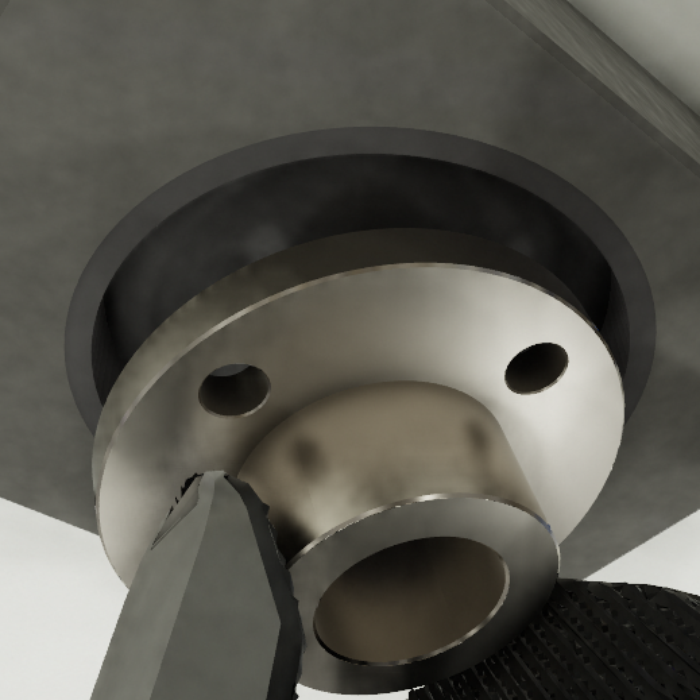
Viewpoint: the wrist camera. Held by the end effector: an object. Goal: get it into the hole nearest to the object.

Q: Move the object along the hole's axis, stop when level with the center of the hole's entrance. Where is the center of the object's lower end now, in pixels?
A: (354, 378)
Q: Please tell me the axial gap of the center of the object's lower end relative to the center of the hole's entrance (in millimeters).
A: 11
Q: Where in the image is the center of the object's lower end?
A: (358, 448)
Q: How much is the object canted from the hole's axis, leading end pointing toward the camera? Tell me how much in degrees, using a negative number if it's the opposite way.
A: -4
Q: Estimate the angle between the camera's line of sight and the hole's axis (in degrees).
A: 46
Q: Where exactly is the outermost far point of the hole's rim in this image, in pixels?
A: (369, 536)
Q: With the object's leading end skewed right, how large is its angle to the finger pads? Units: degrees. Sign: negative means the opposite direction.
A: -5
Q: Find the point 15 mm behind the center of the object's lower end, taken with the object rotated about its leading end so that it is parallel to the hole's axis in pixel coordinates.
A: (363, 562)
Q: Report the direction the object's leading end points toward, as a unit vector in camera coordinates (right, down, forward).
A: [-0.24, -0.67, 0.70]
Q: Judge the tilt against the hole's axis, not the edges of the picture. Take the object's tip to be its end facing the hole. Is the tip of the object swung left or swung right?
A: It's swung left.
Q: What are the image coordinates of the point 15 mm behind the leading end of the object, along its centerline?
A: (394, 552)
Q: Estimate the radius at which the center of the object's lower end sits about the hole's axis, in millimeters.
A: 1
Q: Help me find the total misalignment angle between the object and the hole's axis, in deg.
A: 13
